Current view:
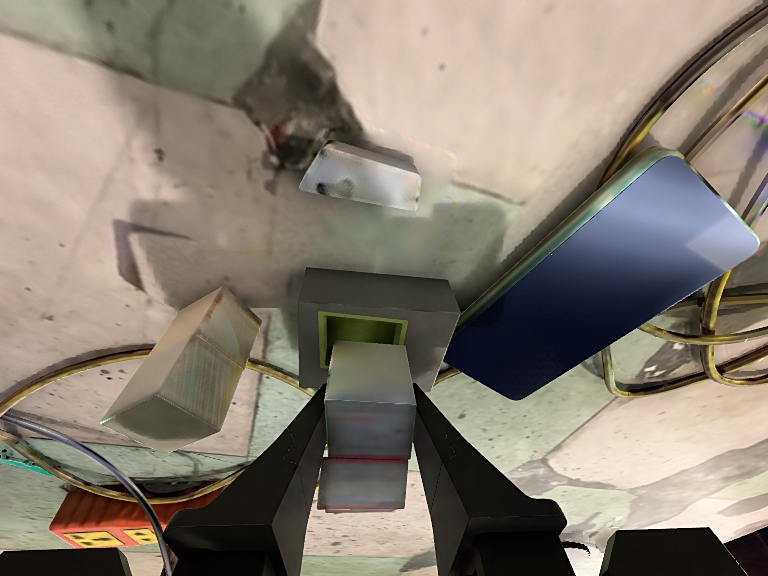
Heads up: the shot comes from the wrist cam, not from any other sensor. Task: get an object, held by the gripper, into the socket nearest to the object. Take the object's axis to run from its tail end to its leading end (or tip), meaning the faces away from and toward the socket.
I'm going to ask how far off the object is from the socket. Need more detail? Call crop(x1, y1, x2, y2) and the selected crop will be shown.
crop(290, 260, 520, 490)
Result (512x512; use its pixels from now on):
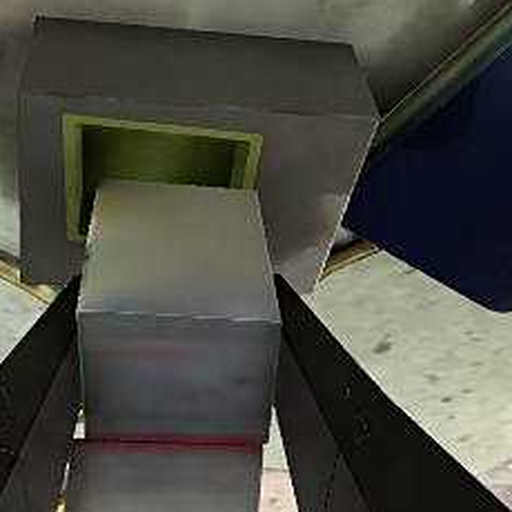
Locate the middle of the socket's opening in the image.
[159, 187]
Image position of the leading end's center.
[176, 239]
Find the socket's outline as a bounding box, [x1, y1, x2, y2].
[69, 123, 256, 242]
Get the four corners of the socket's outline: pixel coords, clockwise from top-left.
[74, 123], [256, 136], [230, 242], [69, 234]
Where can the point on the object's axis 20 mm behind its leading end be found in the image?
[176, 298]
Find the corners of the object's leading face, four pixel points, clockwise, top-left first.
[99, 177], [262, 184], [247, 296], [97, 292]
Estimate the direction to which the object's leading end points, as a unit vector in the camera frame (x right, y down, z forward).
[-0.04, -0.41, 0.91]
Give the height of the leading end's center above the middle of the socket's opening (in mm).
11.4
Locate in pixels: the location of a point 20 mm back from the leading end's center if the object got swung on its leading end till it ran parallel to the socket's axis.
[179, 311]
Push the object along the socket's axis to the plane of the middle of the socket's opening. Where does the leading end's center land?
[175, 204]
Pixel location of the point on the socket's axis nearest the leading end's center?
[159, 222]
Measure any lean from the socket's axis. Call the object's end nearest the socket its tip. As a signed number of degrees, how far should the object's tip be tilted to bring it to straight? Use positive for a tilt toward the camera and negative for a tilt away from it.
+12°
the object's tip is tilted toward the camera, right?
no
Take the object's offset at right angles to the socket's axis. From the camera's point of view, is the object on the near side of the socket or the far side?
The far side.
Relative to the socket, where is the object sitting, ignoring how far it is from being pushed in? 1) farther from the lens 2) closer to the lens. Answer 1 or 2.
1
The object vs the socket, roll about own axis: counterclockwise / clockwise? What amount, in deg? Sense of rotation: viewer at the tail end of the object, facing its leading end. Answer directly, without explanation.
3 degrees counterclockwise
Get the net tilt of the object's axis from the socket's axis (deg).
12
